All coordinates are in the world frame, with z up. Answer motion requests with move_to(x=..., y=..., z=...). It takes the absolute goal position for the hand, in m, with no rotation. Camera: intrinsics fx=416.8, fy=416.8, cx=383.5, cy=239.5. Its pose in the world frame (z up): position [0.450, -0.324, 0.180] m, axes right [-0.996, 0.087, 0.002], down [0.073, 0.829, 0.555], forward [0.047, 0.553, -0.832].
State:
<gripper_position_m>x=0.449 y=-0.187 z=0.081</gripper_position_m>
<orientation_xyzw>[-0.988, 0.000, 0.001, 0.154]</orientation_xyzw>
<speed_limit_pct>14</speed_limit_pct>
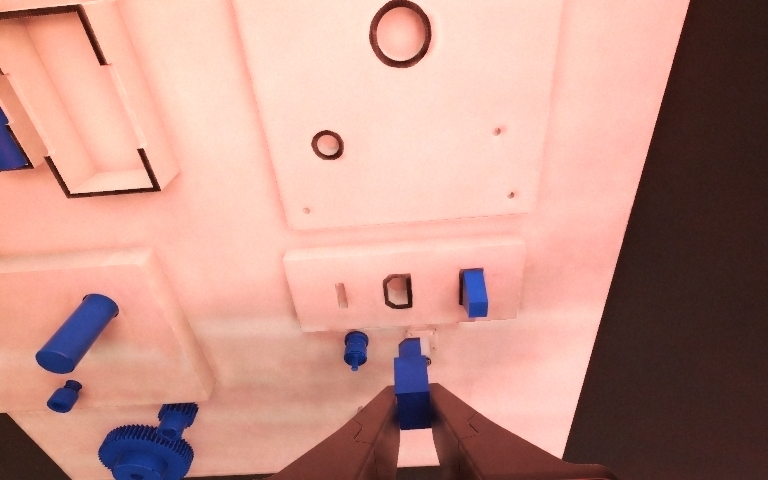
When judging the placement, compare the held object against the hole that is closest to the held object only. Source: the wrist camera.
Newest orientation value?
[-0.988, 0.000, 0.001, 0.154]
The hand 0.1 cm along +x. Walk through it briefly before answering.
Now at x=0.449 y=-0.187 z=0.081
Move by x=0.001 y=0.000 z=0.000
x: 0.449 + 0.001 = 0.450
y: -0.187 + 0.000 = -0.187
z: 0.081 + 0.000 = 0.081
Final answer: move_to(x=0.450, y=-0.187, z=0.081)
